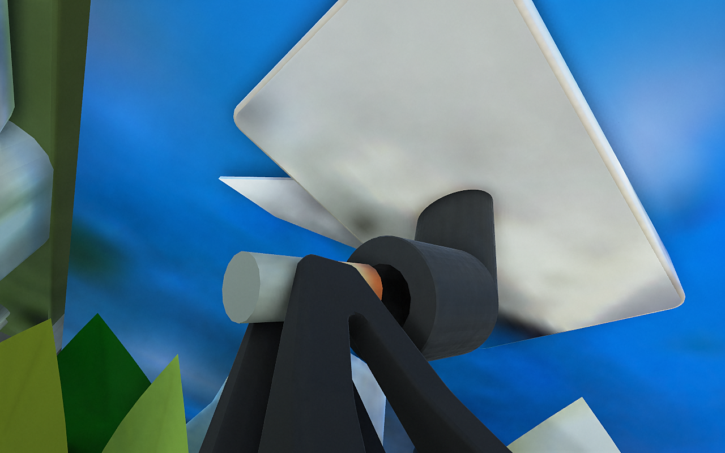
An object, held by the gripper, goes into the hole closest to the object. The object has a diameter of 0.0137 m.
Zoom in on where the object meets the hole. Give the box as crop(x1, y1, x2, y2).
crop(230, 130, 530, 430)
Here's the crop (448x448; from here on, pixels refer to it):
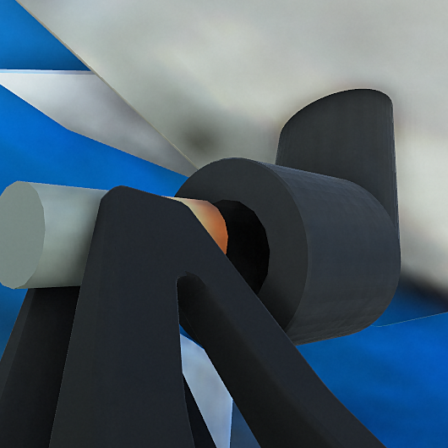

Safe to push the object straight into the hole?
No. Shift the object 2.4 mm down in the image and 3.5 mm toward the camera. Then slide it straight in.
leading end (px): (197, 239)
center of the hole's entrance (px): (225, 253)
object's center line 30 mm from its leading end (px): (50, 234)
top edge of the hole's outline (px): (226, 199)
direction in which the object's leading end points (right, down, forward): [0.67, 0.14, 0.73]
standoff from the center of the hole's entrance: 3.6 mm
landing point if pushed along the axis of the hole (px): (210, 239)
